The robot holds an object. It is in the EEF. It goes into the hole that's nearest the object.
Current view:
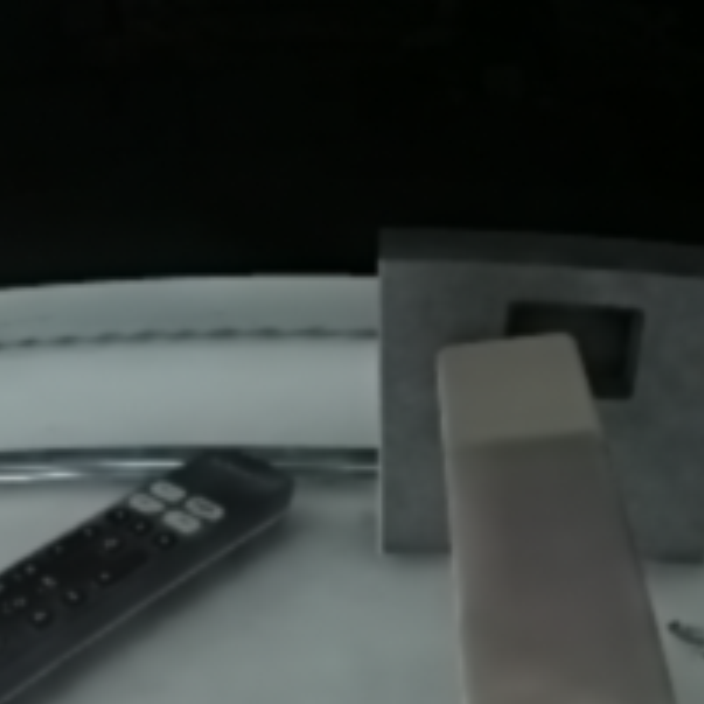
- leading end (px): [509, 380]
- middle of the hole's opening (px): [572, 351]
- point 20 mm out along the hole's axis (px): [582, 384]
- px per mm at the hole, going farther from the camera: 3.3
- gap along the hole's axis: 16.4 mm
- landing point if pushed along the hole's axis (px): [504, 354]
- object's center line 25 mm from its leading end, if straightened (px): [518, 427]
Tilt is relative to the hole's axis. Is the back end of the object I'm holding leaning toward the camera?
No.
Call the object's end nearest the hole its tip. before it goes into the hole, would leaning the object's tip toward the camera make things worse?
yes
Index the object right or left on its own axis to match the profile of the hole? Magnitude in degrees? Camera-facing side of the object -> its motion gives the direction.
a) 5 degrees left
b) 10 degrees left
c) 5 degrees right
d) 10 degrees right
d
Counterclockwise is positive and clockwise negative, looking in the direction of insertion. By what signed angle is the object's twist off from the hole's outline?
+10°
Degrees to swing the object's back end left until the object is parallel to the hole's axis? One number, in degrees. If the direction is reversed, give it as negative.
-1
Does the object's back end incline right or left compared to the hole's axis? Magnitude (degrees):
1 degree left
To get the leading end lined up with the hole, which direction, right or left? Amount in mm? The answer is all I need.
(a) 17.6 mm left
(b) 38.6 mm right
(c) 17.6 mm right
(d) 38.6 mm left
c
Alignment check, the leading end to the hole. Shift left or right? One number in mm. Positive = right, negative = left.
17.6
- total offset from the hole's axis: 17.9 mm
